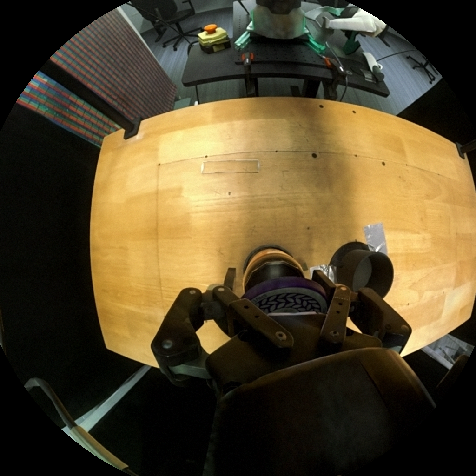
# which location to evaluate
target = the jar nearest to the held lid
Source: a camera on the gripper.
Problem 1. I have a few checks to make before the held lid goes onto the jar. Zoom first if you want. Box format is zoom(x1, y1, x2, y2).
zoom(230, 200, 380, 350)
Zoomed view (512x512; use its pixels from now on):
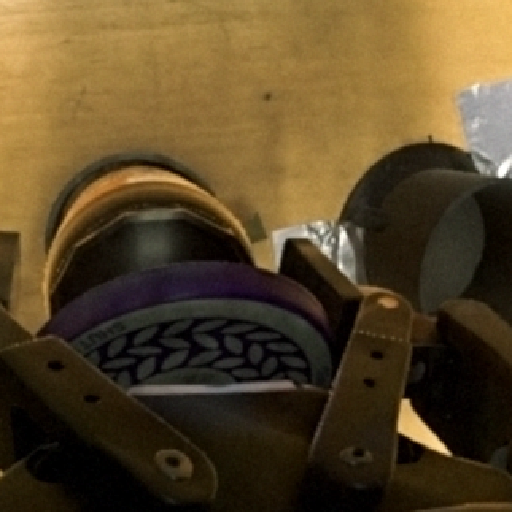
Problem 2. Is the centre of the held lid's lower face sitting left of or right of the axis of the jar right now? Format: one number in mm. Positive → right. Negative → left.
0.5
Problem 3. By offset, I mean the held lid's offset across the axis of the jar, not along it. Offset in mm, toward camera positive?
-2.4 mm
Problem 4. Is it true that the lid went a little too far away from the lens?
Yes
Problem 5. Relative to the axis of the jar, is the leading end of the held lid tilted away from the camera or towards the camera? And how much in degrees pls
towards, 29°
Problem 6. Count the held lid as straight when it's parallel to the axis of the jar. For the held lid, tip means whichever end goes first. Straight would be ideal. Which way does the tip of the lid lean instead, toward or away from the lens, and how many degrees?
Toward the lens, 29°
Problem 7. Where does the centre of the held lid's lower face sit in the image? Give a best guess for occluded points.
[178, 378]
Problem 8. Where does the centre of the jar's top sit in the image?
[160, 319]
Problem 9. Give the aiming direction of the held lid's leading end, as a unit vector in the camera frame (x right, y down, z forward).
[0.05, -0.47, 0.88]
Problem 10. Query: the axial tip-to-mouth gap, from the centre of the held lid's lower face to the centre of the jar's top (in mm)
37.5 mm
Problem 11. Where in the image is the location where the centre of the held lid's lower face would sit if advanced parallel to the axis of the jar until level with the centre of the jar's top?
[164, 327]
